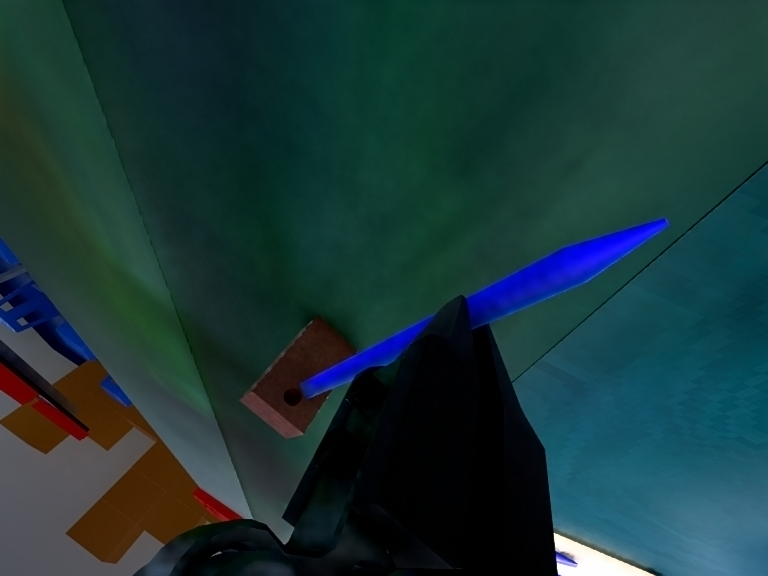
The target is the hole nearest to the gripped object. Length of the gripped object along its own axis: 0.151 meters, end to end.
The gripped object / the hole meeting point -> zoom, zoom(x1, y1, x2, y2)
zoom(230, 340, 330, 440)
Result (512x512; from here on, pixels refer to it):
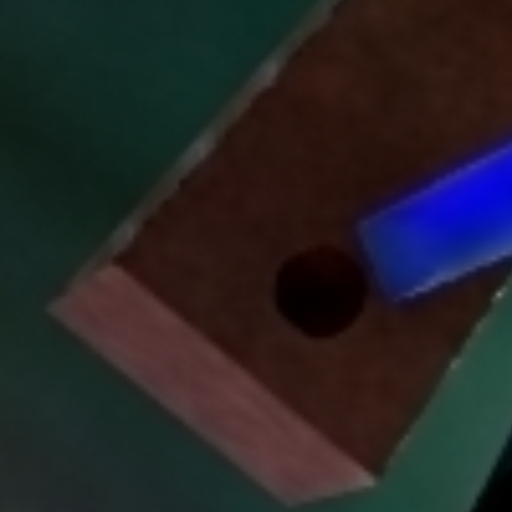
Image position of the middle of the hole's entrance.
[321, 289]
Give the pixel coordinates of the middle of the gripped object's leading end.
[375, 263]
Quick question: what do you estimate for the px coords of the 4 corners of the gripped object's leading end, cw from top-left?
[352, 227], [363, 221], [399, 299], [388, 305]
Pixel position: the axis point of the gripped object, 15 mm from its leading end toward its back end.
[442, 232]
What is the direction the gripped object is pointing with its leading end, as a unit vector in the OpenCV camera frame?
[-0.59, 0.42, 0.69]
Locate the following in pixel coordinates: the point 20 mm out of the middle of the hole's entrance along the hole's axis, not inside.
[401, 249]
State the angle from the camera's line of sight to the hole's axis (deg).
22
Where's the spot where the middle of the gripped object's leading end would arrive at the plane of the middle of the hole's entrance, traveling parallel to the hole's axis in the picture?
[342, 279]
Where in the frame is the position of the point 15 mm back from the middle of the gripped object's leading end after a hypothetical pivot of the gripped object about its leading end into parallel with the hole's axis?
[439, 231]
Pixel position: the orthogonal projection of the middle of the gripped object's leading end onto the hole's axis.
[354, 273]
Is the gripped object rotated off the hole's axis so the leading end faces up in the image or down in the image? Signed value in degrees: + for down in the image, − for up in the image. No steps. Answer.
-1
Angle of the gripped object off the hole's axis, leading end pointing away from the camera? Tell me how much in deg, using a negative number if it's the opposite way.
-1
